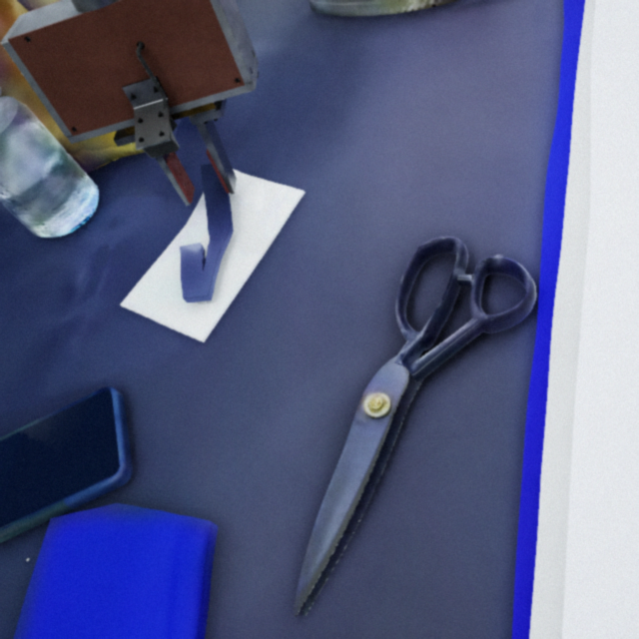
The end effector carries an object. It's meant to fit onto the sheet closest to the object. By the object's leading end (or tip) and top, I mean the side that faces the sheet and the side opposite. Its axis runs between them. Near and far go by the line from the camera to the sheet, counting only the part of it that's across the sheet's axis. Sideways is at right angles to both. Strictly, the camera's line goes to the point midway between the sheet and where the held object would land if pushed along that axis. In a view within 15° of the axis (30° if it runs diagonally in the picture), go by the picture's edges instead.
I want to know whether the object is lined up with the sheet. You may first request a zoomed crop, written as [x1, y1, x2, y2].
[20, 70, 410, 460]
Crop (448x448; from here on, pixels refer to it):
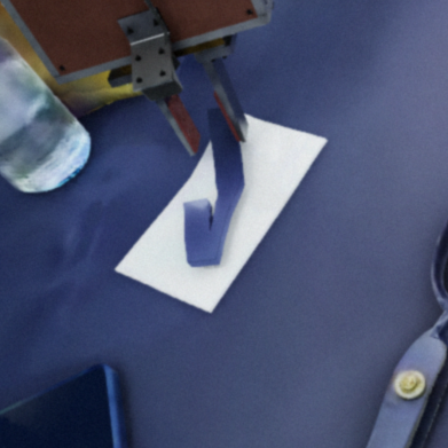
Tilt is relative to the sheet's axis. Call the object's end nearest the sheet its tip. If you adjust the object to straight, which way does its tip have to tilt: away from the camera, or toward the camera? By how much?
Toward the camera, 3 degrees
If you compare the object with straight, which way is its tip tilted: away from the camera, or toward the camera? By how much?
Away from the camera, 3 degrees
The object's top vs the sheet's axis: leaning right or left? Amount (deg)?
Right, 1°
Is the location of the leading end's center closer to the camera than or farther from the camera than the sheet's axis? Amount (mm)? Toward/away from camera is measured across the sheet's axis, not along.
Farther, 6 mm
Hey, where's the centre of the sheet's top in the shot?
(220, 198)
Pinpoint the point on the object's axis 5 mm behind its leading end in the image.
(216, 178)
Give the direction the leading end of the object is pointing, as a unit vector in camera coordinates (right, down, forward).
[0.28, 0.53, 0.80]
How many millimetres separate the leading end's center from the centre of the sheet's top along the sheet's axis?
8 mm
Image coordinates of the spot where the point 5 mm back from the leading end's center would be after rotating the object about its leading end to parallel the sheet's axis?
(215, 178)
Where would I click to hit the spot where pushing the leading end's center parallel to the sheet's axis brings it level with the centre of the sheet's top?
(224, 190)
